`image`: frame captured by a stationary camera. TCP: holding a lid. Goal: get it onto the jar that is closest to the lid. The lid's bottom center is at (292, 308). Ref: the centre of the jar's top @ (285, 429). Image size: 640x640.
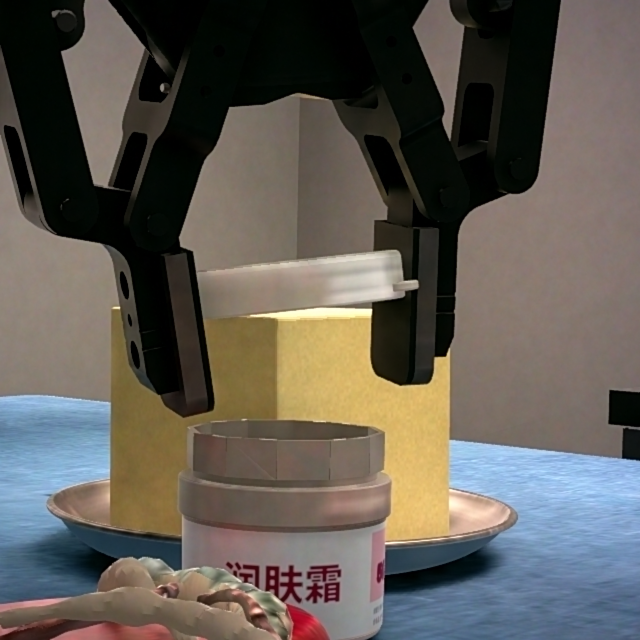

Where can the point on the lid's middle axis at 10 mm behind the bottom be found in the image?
(288, 265)
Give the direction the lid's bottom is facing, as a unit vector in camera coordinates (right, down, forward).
[0.11, 0.99, 0.03]
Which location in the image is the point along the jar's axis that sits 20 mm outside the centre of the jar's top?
(286, 343)
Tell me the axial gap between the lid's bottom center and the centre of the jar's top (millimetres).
28.4 mm
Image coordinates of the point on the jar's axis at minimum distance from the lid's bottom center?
(287, 308)
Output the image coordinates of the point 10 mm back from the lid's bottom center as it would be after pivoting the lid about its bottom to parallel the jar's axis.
(293, 265)
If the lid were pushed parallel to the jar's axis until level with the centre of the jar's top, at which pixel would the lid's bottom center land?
(290, 430)
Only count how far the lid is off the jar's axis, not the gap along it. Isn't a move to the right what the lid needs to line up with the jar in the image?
No
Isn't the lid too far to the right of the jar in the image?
Yes
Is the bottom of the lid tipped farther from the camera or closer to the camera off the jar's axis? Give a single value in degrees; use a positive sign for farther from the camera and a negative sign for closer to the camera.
-1
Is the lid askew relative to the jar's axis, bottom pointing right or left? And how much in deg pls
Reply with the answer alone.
Right, 7°
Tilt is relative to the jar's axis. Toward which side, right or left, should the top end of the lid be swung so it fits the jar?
right
